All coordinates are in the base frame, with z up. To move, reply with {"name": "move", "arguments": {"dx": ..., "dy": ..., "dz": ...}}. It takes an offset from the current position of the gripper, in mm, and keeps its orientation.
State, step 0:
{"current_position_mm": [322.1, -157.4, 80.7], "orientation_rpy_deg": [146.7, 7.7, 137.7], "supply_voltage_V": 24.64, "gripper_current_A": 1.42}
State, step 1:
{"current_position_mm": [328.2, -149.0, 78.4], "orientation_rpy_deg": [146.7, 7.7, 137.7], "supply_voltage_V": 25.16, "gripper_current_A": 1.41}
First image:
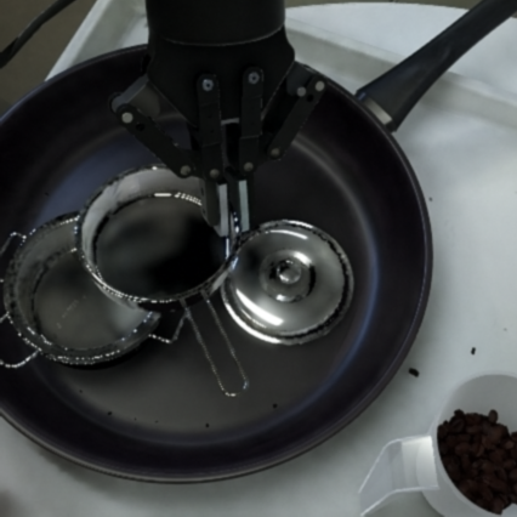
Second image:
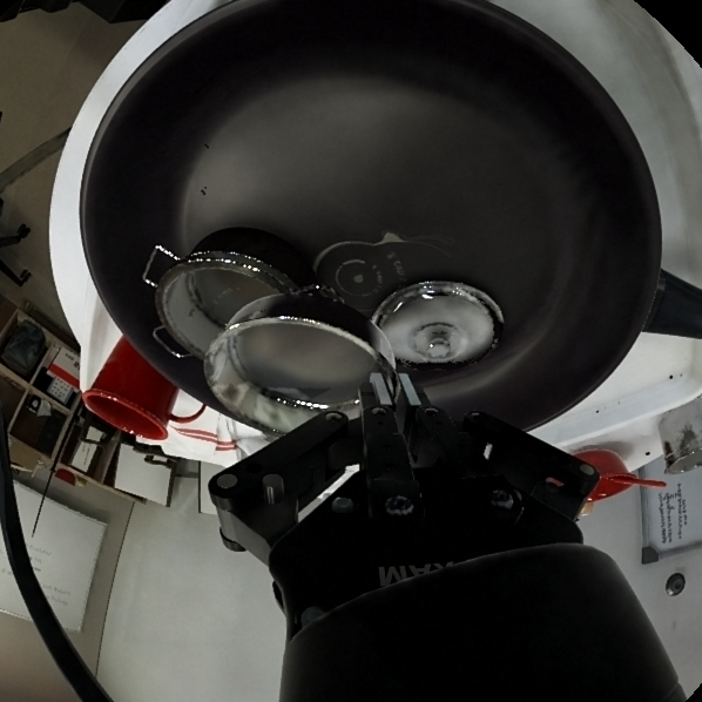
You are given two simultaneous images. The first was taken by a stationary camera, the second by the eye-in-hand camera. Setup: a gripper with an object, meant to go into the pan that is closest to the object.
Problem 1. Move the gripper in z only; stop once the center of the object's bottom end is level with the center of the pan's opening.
{"name": "move", "arguments": {"dx": 0.0, "dy": 0.0, "dz": -6.0}}
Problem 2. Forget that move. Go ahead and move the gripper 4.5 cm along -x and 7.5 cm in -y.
{"name": "move", "arguments": {"dx": -45.0, "dy": -75.0, "dz": 0.0}}
